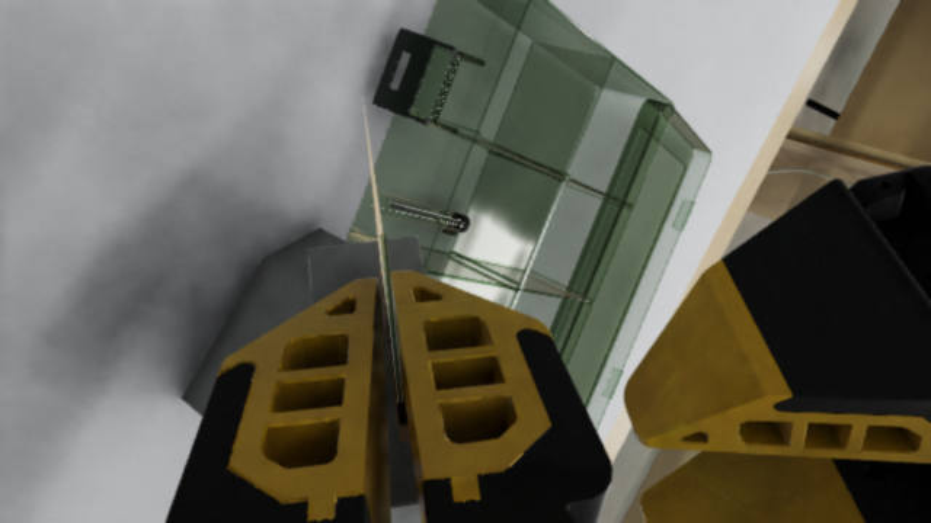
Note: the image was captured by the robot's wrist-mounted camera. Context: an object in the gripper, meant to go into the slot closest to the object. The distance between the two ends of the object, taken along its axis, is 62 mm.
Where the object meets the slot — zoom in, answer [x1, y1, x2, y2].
[170, 23, 670, 523]
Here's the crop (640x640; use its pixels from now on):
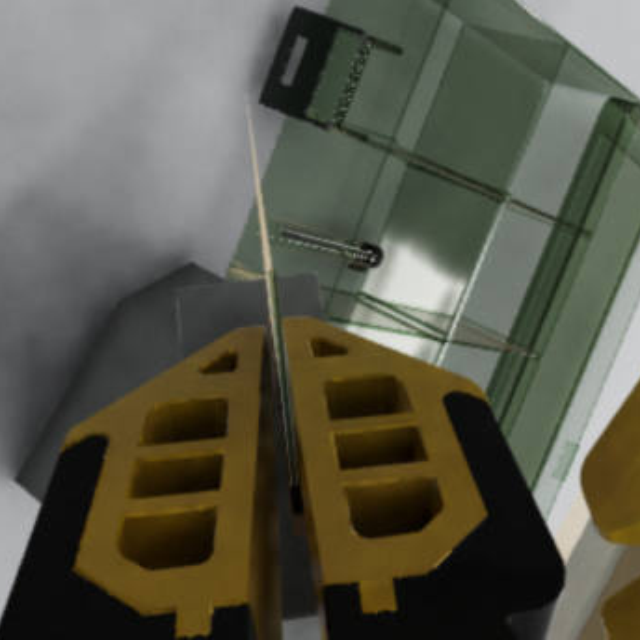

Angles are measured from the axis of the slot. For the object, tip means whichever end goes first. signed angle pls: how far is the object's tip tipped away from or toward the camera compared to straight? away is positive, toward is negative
-11°

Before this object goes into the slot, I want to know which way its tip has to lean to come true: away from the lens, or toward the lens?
Away from the lens

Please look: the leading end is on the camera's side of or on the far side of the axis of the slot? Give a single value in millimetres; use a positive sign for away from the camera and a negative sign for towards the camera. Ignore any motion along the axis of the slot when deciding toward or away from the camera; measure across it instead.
-0.1

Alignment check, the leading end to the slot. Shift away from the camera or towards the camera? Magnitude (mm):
Away, 0.1 mm

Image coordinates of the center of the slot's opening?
[288, 414]

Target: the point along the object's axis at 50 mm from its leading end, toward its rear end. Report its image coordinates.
[264, 222]

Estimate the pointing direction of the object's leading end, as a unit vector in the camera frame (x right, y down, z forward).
[-0.02, 0.62, 0.78]

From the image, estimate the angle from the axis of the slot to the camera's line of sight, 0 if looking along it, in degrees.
21°

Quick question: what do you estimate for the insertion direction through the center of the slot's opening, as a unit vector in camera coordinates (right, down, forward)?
[-0.04, 0.46, 0.89]

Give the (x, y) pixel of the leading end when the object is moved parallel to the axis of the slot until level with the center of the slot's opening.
[285, 415]

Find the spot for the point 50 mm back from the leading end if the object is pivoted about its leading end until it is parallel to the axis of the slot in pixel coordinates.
[269, 274]
